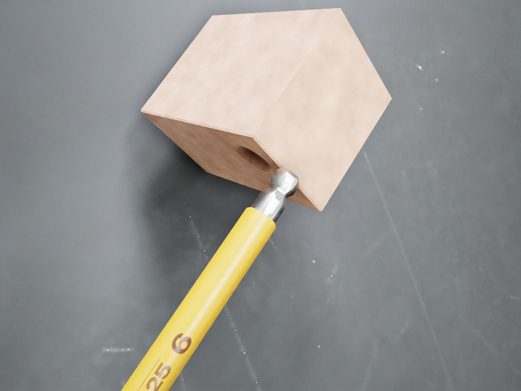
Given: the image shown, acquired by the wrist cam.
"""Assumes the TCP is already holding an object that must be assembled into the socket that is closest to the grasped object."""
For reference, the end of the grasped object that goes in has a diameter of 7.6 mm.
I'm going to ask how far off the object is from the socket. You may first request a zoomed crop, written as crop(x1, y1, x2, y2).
crop(210, 110, 440, 340)
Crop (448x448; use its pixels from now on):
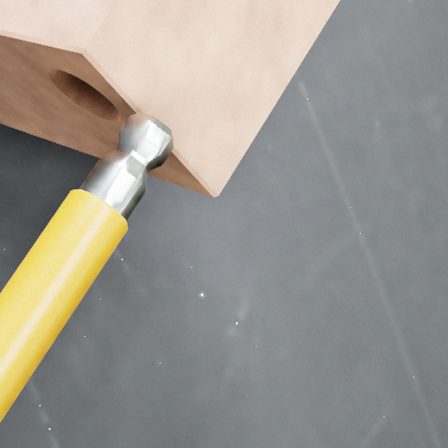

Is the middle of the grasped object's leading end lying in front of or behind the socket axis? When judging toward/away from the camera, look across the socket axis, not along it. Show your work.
Leading end at (156, 125), socket at (84, 95)
Gap along the axis ≈ 0.7 mm
Pushed straight in, it lands at (159, 120)
Its miss has a component of 21.2 px toward the viewer
Scale that way ≈ 2.36 px/mm
Offset = 21.2 / 2.36 = 9.0 mm
So: In front

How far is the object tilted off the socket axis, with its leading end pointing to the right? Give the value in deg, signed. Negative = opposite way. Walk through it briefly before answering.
Leading end at (156, 125)
20 mm back along its center line: (58, 270)
If it were straight, that would be at (60, 272)
The difference has a component of 3.6 px to the left
At about 9.2 px/mm, that's 3.6 / 9.2 = 0.4 mm
Its tail end leans asin(0.4 / 20) = 1° that way, so its leading end points to the right
So: 1

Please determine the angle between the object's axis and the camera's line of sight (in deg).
71 degrees

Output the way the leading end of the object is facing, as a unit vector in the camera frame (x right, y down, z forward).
[0.55, -0.80, 0.25]

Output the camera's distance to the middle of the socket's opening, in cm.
11.9 cm

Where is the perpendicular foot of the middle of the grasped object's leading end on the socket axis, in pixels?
(81, 99)
